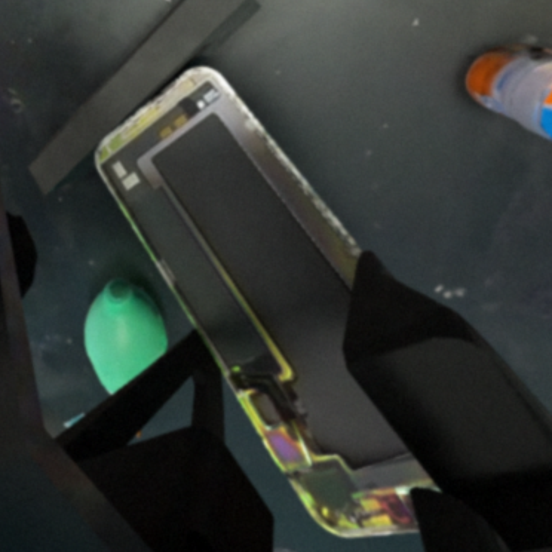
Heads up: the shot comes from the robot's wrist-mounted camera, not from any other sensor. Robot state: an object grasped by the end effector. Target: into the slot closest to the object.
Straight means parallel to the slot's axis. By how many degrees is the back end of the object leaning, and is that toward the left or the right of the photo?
4°, toward the left.

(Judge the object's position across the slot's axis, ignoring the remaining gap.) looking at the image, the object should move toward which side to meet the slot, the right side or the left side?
the right side

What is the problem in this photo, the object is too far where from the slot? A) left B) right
A

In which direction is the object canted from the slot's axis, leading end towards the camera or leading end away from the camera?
towards

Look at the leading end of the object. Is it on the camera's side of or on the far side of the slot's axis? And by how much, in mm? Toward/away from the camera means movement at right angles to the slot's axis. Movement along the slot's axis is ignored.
Can't tell exactly from this view: somewhere between 13.0 mm to the camera's side and 1.0 mm to the far side. I'd look again from closer, or from another side.

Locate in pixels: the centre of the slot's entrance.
[150, 100]

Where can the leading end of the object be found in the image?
[141, 107]

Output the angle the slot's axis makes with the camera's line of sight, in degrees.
78 deg

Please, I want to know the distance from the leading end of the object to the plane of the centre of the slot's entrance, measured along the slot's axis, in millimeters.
2.1 mm
